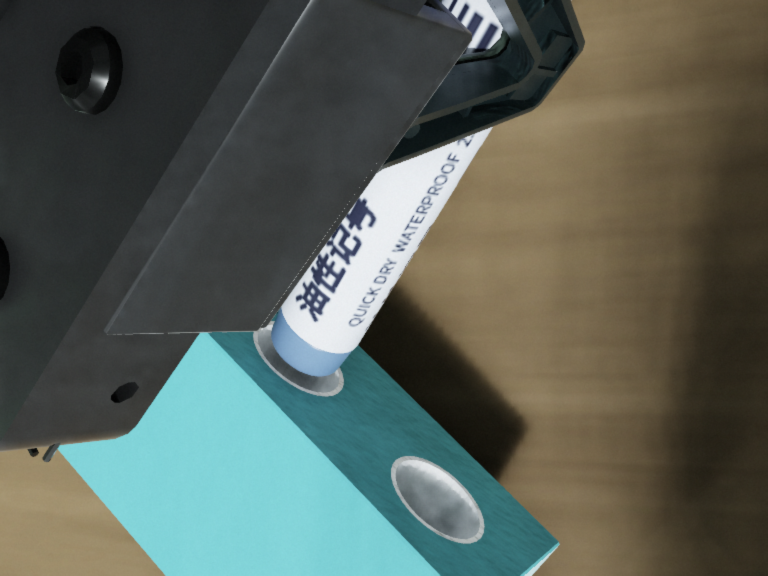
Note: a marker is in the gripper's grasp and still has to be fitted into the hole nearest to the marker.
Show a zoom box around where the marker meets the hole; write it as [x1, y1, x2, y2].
[110, 110, 520, 520]
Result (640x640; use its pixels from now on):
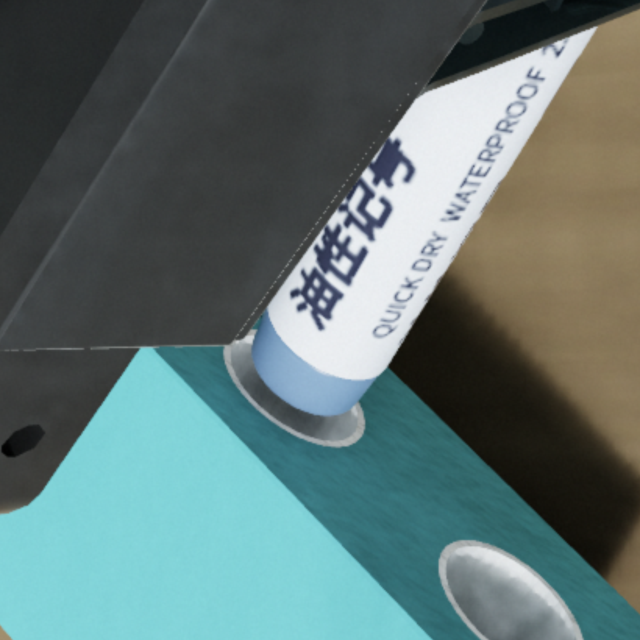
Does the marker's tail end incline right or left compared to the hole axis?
left
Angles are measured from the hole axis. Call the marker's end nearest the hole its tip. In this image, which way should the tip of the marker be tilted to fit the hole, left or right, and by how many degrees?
Left, 3 degrees
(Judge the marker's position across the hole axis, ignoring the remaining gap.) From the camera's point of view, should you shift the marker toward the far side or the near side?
The far side
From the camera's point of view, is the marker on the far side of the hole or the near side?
The near side
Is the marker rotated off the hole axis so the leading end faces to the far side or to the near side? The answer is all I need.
far side
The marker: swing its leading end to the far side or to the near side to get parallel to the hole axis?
near side
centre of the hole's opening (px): (294, 386)
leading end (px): (303, 373)
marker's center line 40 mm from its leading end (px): (441, 128)
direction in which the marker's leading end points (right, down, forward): [-0.42, 0.71, 0.56]
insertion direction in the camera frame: [-0.51, 0.75, 0.43]
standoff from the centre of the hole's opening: 3.6 mm
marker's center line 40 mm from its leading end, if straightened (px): (472, 119)
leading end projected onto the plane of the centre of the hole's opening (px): (289, 393)
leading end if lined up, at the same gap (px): (308, 366)
